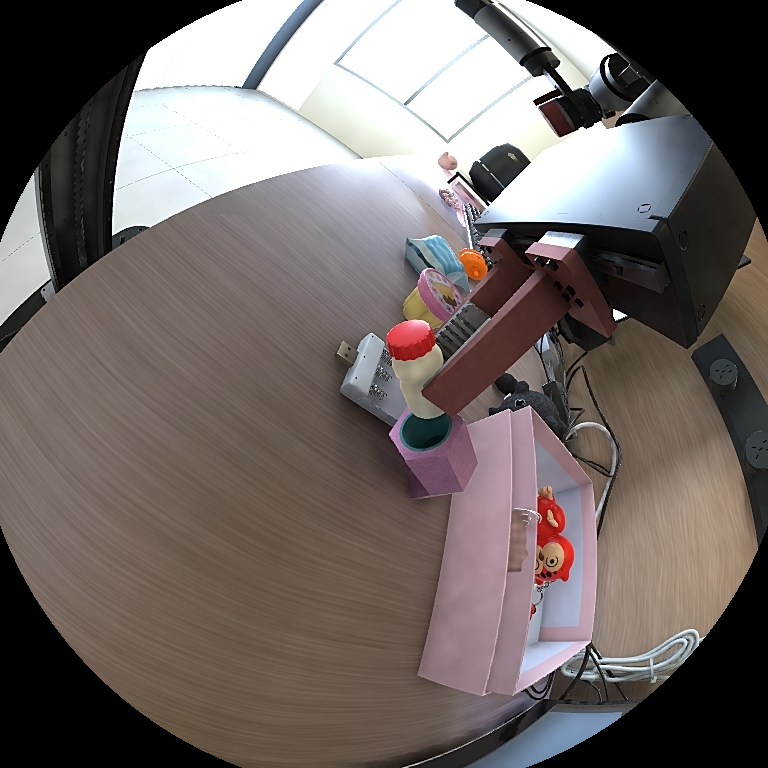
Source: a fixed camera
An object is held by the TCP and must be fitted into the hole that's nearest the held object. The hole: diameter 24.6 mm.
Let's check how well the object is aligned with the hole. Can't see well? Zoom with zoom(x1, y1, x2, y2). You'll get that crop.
zoom(360, 310, 550, 500)
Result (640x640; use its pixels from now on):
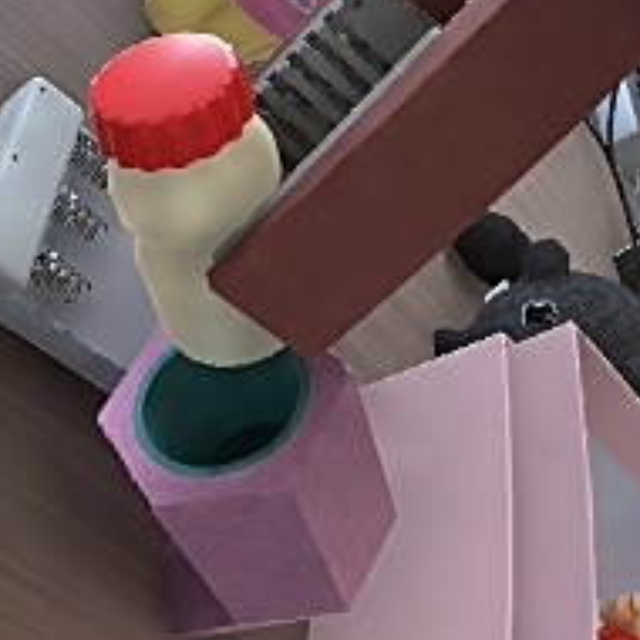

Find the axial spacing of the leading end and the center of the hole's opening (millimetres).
3.9 mm

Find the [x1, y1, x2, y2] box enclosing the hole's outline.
[141, 331, 300, 467]

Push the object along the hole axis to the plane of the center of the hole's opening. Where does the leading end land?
[245, 327]

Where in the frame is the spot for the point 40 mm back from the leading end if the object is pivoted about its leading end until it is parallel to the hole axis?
[146, 113]

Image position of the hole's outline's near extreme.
[247, 458]

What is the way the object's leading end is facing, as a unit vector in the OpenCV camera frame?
[0.32, 0.69, 0.65]

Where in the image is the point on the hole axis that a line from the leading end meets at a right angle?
[211, 381]

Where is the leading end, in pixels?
[238, 312]

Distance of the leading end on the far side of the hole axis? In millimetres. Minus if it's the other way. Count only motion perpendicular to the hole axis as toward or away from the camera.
10.0

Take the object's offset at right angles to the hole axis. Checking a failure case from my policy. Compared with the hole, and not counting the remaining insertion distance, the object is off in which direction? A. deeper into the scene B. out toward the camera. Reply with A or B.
A

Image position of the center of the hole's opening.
[219, 396]
